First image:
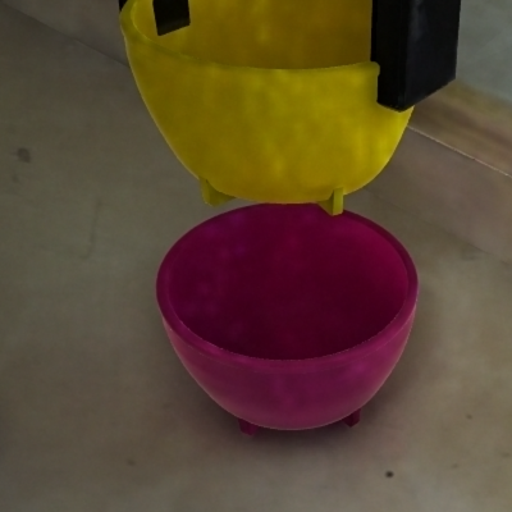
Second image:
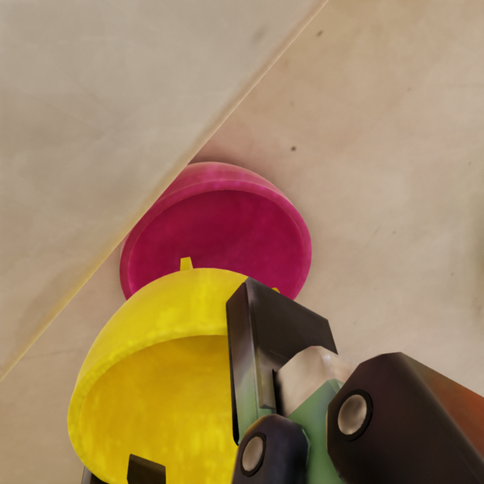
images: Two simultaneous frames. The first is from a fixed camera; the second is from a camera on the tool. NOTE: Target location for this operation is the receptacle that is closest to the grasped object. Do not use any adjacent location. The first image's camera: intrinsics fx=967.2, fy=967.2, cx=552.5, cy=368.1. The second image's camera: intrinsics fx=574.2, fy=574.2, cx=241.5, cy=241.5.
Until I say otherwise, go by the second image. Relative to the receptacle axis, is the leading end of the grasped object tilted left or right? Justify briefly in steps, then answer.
Leading end at [202, 323]
30 mm back along its center line: [206, 413]
If it were straight, that would be at [223, 410]
The difference has a component of 17.2 px left
At about 4.51 px/mm, that's 17.2 / 4.51 = 3.8 mm
Its rear end leans asin(3.8 / 30) = 7° that way, so its leading end points right
Answer: right

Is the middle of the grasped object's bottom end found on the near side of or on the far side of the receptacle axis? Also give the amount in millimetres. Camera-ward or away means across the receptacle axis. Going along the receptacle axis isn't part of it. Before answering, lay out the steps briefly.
The second image: leading end at [202, 323], receptacle at [219, 270]
The first image: leading end at [287, 171], receptacle at [290, 276]
Let g be the gap along the axis, d the offset away from the second image's camera, and s the offset to the right in the second image
s ≈ -8.4 mm
In the second image it looks 12.2 mm out along the axis: 0.6 g + 0.8 d + 0.03 s = 12.2
In the first image it looks 23.2 mm out along the axis: 0.76 g - 0.1 d - 0.65 s = 23.2
Solving: g = 23.1 mm, d = -1.8 mm
Answer: near side, 1.8 mm
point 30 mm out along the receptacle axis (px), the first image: [284, 168]
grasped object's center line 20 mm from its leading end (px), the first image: [282, 84]
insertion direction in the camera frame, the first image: [-0.14, 0.69, 0.71]
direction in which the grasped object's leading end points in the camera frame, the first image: [-0.12, 0.78, 0.61]
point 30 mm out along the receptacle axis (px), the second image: [240, 336]
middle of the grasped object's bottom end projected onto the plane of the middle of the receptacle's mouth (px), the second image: [190, 272]
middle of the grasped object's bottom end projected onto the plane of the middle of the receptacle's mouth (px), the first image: [292, 252]

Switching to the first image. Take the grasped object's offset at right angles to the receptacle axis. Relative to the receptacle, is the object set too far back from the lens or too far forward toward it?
Too far back from the lens, 8.6 mm.

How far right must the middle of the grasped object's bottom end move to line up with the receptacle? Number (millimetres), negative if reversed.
-0.6

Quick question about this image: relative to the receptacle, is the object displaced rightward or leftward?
It's displaced rightward.

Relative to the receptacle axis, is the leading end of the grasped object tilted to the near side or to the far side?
near side

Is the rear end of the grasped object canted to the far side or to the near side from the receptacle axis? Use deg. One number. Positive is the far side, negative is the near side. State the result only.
+7
